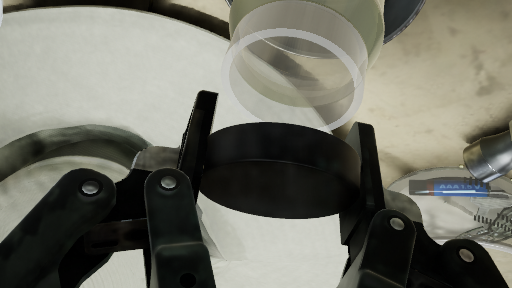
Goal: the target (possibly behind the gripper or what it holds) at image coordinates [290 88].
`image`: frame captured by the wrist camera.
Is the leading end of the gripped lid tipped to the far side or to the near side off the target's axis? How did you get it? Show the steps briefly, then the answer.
If it were straight, the gripped lid would be seen about 54° from end-on
It's seen about 66° from end-on
Its back end leans 66 - 54 = 12° to the far side, so its leading end points to the near side
Answer: near side

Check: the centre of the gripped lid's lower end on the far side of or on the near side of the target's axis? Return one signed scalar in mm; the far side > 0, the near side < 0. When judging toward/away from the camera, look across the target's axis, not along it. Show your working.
Leading end at (279,160), target at (290,88)
Gap along the axis ≈ 6.4 mm
Pushed straight on, it lands at (283,144)
Its miss has a component of 56.2 px to the far side
Scale that way ≈ 2.19 px/mm
Offset = 56.2 / 2.19 = 25.7 mm
Answer: 25.7

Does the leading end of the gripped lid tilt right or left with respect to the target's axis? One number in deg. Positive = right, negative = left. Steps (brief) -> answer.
Leading end at (279,160)
10 mm back along its center line: (276,190)
If it were straight, that would be at (272,186)
The difference has a component of 4.9 px right
At about 3.31 px/mm, that's 4.9 / 3.31 = 1.5 mm
Its back end leans asin(1.5 / 10) = 9° that way, so its leading end points left
Answer: -9
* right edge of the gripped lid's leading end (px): (357,170)
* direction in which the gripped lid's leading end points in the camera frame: [0.11, -0.89, 0.44]
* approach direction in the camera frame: [0.23, -0.76, 0.60]
